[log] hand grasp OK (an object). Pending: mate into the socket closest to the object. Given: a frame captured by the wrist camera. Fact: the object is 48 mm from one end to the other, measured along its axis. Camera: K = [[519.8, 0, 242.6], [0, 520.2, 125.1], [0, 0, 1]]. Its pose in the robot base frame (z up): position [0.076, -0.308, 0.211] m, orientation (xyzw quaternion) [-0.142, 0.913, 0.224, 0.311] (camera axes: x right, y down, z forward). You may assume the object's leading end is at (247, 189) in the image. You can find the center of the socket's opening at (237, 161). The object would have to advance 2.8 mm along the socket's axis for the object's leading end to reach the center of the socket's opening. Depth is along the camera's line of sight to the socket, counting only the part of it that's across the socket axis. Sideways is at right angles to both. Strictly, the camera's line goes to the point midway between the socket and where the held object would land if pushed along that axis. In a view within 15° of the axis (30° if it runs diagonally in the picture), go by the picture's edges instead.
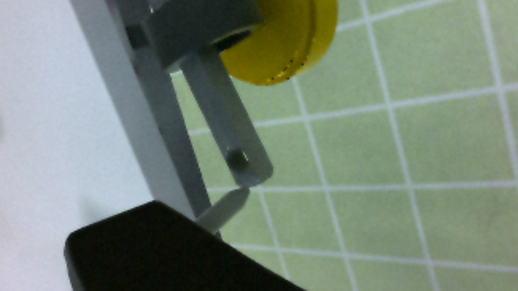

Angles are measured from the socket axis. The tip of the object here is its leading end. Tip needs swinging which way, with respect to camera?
Toward the camera.
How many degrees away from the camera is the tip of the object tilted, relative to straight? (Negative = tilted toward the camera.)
3°
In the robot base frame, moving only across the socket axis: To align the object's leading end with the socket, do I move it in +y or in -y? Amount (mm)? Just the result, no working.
4 mm -y
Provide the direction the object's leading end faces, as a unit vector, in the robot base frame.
[0.11, -0.02, -0.99]
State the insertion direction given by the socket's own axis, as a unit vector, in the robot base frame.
[0.00, 0.00, -1.00]
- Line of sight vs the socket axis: 48°
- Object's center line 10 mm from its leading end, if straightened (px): (221, 206)
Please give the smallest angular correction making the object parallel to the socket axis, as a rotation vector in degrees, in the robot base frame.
[1, 6, 0]
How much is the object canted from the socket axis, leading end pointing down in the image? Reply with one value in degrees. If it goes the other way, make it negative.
-6
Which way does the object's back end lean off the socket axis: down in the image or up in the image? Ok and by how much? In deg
6° down
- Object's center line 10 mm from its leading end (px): (224, 209)
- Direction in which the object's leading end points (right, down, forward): [0.54, -0.38, 0.75]
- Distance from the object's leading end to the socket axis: 8 mm
